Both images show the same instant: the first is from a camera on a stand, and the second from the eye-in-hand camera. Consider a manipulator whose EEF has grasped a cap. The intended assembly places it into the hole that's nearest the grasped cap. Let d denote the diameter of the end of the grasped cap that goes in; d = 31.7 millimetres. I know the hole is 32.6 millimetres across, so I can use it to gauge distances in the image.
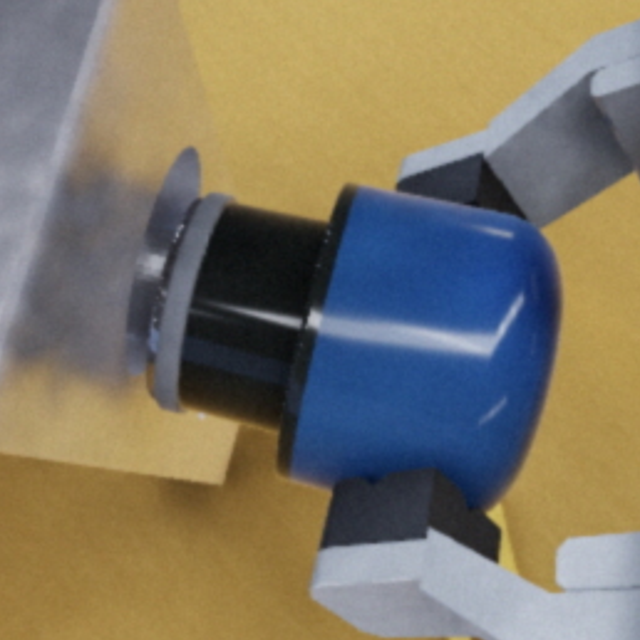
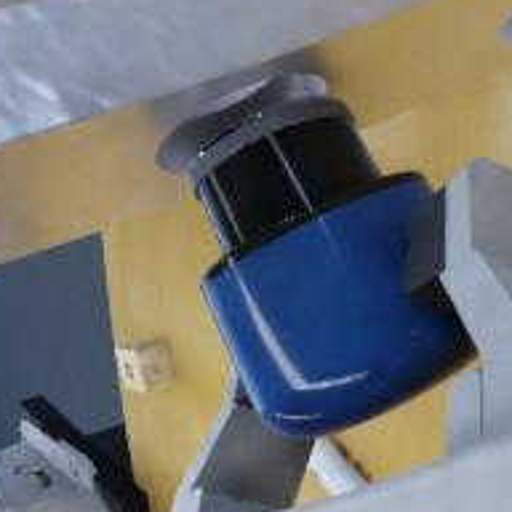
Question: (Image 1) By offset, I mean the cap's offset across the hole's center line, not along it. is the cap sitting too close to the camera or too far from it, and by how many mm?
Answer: too far from the camera, 3.3 mm
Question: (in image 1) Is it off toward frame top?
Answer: No
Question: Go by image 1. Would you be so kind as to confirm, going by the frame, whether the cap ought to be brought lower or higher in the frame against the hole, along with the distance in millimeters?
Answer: Higher, 4.5 mm
